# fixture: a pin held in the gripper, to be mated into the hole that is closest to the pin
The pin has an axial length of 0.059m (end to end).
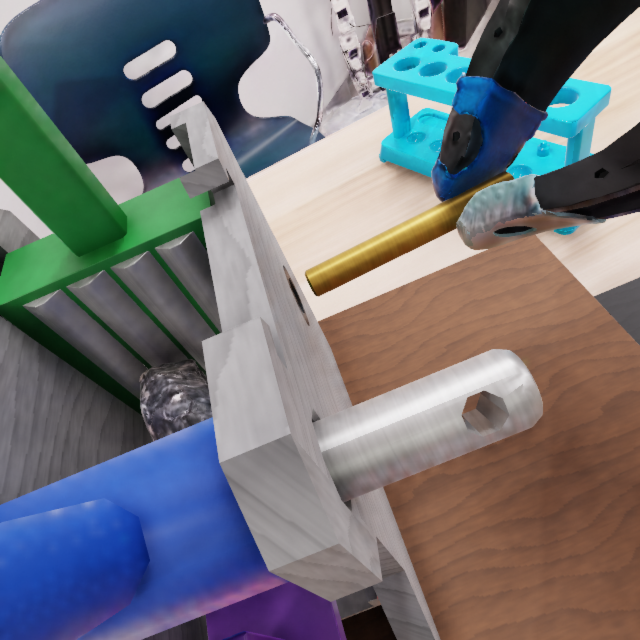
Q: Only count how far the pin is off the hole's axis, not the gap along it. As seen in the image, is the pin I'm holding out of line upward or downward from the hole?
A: upward
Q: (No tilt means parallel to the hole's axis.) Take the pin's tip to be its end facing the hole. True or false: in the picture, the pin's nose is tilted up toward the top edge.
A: False
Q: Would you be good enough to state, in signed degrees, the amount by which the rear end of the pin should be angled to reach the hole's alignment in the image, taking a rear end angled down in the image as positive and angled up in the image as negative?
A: +4°
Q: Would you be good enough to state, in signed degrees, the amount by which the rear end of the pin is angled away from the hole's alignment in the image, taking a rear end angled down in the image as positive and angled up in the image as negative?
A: -4°
